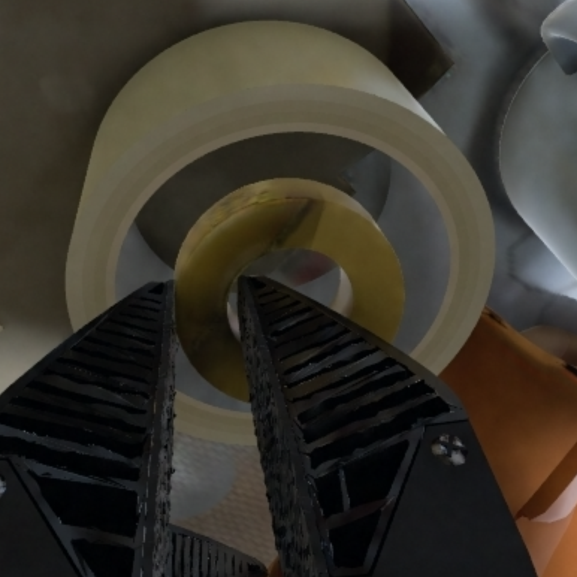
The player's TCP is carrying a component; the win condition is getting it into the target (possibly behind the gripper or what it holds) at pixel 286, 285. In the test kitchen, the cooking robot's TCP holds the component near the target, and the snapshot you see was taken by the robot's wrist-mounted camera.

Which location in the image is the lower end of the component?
(282, 278)

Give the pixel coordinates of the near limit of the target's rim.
(250, 136)

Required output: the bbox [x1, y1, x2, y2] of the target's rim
[114, 131, 450, 413]

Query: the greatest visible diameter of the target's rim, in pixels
339

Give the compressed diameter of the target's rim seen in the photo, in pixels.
277

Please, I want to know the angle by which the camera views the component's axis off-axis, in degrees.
30

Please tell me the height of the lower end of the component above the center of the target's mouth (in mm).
3.8

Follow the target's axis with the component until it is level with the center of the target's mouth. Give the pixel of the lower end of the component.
(280, 268)

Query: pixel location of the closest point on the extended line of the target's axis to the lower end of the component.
(288, 296)

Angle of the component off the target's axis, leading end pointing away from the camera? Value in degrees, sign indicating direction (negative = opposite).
7

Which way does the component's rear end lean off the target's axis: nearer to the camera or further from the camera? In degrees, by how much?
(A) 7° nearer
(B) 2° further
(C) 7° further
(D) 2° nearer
A

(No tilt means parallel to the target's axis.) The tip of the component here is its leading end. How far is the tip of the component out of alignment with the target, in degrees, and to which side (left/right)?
2 degrees, left

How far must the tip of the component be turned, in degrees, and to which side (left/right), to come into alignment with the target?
2 degrees, right

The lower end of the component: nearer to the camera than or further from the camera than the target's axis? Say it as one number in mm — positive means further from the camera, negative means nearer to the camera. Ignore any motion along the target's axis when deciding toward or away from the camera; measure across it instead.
-4.9
